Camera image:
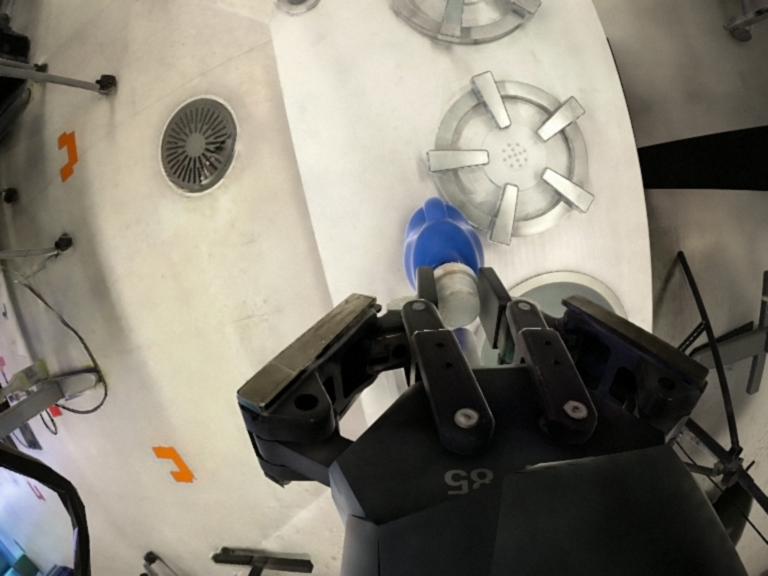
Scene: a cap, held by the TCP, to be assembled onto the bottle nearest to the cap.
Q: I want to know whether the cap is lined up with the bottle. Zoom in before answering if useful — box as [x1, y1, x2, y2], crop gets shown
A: [420, 230, 520, 330]
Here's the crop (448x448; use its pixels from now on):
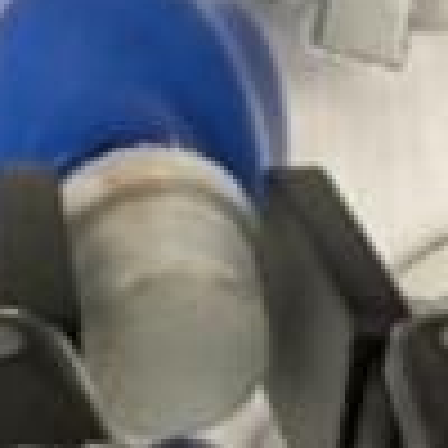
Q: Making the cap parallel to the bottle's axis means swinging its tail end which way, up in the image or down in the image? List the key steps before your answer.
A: Leading end at [145, 248]
20 mm back along its center line: [169, 339]
If it were straight, that would be at [159, 296]
The difference has a component of 44.2 px down in the image
At about 9.92 px/mm, that's 44.2 / 9.92 = 4.5 mm
Its tail end leans asin(4.5 / 20) = 13° that way, so its leading end points up in the image
Final answer: Up
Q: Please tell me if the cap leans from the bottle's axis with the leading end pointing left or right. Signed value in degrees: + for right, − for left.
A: -4
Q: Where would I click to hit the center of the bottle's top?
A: [128, 208]
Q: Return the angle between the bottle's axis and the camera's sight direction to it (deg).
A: 13
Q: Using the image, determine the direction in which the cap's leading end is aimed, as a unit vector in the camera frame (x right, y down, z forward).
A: [0.04, -0.45, 0.89]
